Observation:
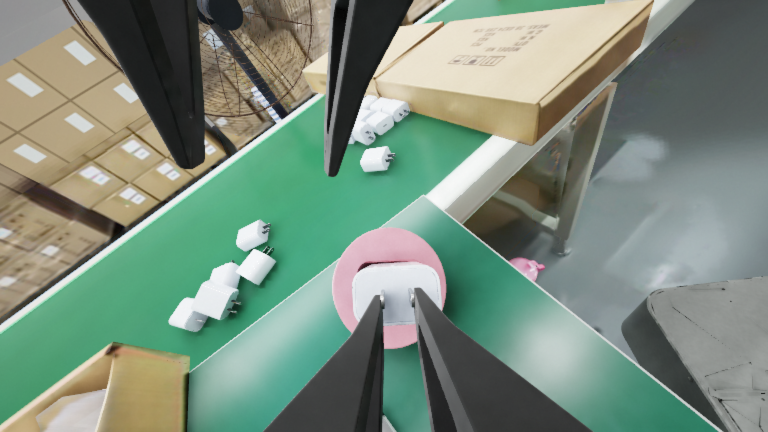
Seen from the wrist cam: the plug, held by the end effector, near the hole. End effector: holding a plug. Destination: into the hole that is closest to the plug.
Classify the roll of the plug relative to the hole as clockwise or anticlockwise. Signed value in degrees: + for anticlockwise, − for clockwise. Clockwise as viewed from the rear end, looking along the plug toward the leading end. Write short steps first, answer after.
Across its leading end, its midline runs from [362, 286] to [428, 282]
Matched to the hole, that would run from [362, 286] to [428, 282]
So it's rolled about 0°
Final answer: 0

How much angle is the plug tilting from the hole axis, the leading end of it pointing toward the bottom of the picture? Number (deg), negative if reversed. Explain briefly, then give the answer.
Leading end at [395, 284]
50 mm back along its center line: [397, 298]
If it were straight, that would be at [424, 285]
The difference has a component of 13.2 px toward the bottom of the picture
At about 2.34 px/mm, that's 13.2 / 2.34 = 5.6 mm
Its rear end leans asin(5.6 / 50) = 6° that way, so its leading end points toward the top of the picture
Final answer: -6

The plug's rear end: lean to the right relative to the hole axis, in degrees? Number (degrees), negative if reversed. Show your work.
Leading end at [395, 284]
50 mm back along its center line: [397, 298]
If it were straight, that would be at [424, 285]
The difference has a component of 26.1 px to the left
At about 2.13 px/mm, that's 26.1 / 2.13 = 12.3 mm
Its rear end leans asin(12.3 / 50) = 14° that way, so its leading end points to the right
Final answer: -14
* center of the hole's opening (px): [392, 284]
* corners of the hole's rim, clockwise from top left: [355, 261], [423, 257], [428, 306], [358, 314]
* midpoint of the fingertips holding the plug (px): [398, 301]
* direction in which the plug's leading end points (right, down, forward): [0.03, 0.14, 0.99]

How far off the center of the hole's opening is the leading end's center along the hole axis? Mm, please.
Hard to tell when looking along the axis: probably 0 to 15 mm. A side view would help.
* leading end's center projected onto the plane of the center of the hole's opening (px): [392, 284]
